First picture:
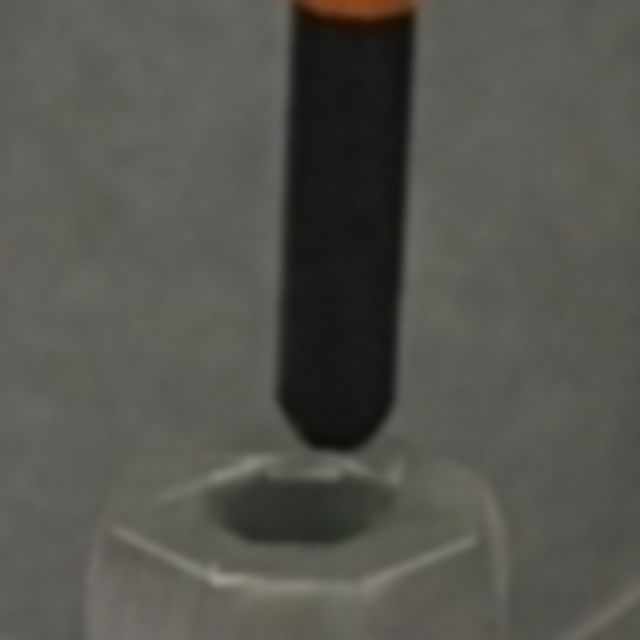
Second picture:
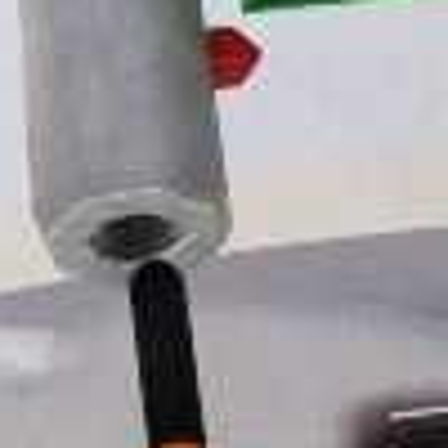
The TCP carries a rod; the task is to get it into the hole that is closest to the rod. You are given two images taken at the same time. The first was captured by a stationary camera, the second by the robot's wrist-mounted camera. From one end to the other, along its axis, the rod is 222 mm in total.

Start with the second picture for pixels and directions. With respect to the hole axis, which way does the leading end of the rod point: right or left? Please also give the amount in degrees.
Left, 1 deg

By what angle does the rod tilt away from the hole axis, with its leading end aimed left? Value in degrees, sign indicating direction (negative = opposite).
1

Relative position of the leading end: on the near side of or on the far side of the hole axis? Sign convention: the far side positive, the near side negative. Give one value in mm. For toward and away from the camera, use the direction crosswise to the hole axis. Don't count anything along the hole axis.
1.8

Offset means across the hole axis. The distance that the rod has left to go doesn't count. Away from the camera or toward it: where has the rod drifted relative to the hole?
Away from it

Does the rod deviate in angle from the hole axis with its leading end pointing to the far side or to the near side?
Near side
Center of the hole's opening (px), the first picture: [298, 500]
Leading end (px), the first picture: [335, 441]
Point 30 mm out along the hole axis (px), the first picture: [298, 17]
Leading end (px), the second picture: [154, 266]
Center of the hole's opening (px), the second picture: [136, 241]
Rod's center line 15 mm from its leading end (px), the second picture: [166, 365]
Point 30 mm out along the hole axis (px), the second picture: [156, 441]
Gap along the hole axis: 3.0 mm
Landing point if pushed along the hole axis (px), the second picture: [152, 247]
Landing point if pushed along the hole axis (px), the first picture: [335, 489]
